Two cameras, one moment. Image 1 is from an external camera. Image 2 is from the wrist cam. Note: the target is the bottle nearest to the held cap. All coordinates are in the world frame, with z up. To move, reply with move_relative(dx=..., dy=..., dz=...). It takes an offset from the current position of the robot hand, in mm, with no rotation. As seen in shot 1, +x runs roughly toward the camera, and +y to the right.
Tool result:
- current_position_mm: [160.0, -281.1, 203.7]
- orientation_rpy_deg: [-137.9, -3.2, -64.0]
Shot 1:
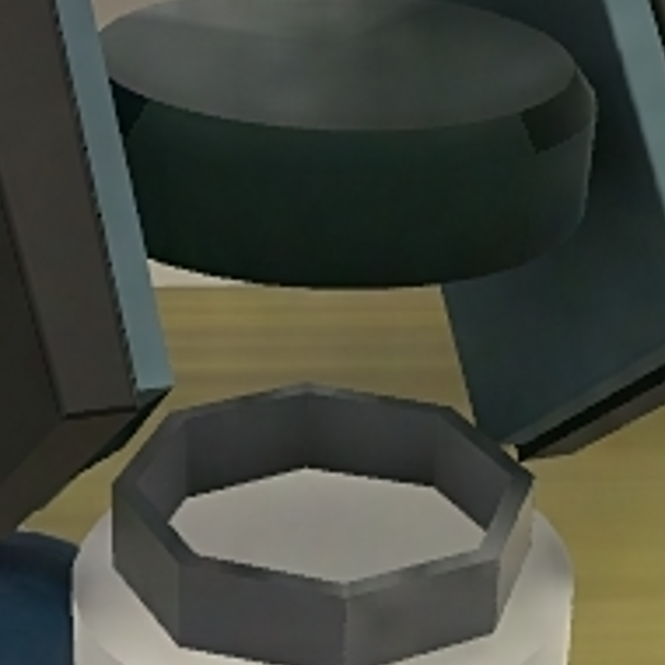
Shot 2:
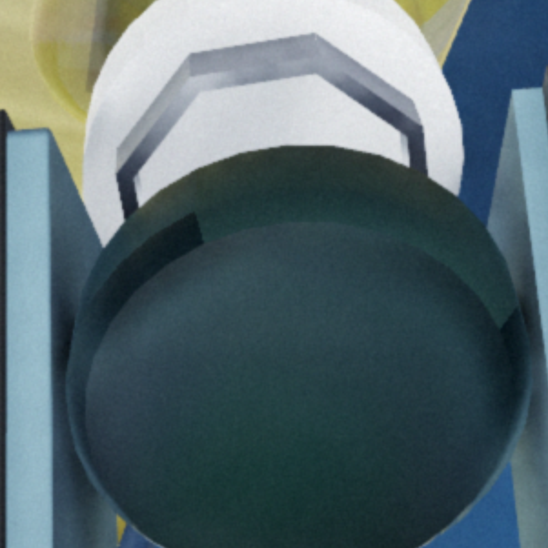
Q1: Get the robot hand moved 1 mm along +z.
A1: move_relative(dx=0.0, dy=0.0, dz=1.0)
